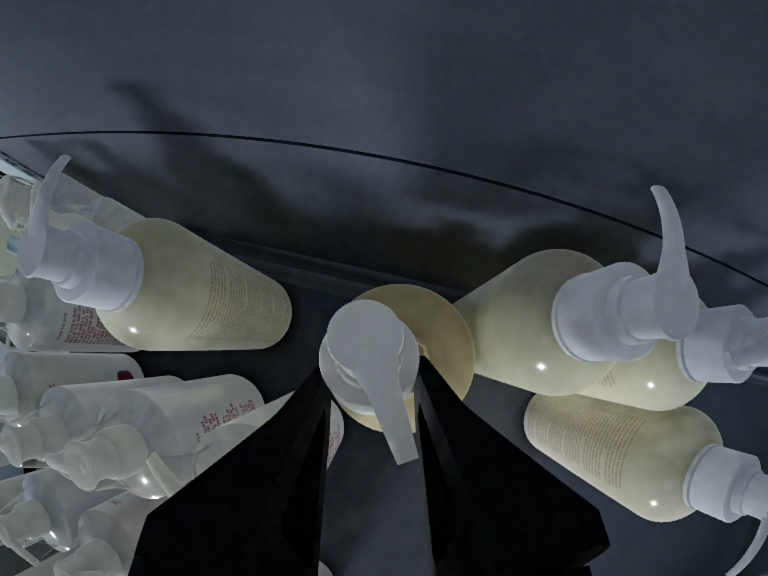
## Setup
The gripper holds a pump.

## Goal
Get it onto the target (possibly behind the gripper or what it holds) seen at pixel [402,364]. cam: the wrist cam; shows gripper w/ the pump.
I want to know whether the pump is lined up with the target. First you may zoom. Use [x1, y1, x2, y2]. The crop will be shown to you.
[270, 290, 460, 480]
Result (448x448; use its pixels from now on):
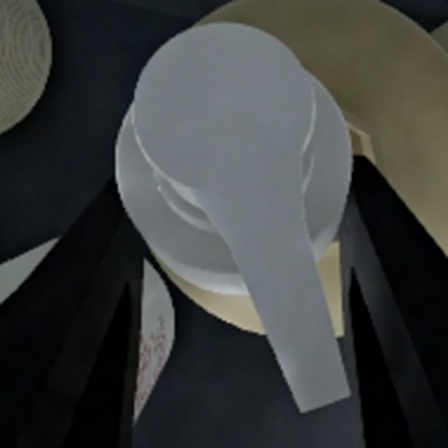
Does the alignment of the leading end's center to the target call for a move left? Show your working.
Leading end at (240, 192), target at (313, 174)
Gap along the axis ≈ 12.8 mm
Pushed straight on, it lands at (244, 186)
Its miss has a component of 69.3 px left
Scale that way ≈ 6.39 px/mm
Offset = 69.3 / 6.39 = 10.8 mm
Final answer: no
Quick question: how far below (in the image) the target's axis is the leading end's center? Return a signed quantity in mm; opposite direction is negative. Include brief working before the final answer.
Leading end at (240, 192), target at (313, 174)
Gap along the axis ≈ 12.8 mm
Pushed straight on, it lands at (244, 186)
Its miss has a component of 11.7 px toward the bottom of the picture
Scale that way ≈ 6.33 px/mm
Offset = 11.7 / 6.33 = 1.8 mm
Final answer: 1.8
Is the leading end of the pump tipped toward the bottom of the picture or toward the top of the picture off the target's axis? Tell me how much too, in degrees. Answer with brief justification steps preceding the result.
Leading end at (240, 192)
30 mm back along its center line: (228, 132)
If it were straight, that would be at (226, 214)
The difference has a component of 81.2 px toward the top of the picture
At about 9.24 px/mm, that's 81.2 / 9.24 = 8.8 mm
Its rear end leans asin(8.8 / 30) = 17° that way, so its leading end points toward the bottom of the picture
Final answer: 17 degrees down
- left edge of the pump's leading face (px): (137, 190)
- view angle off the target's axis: 4 degrees
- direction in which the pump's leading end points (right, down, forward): [0.01, 0.44, 0.90]
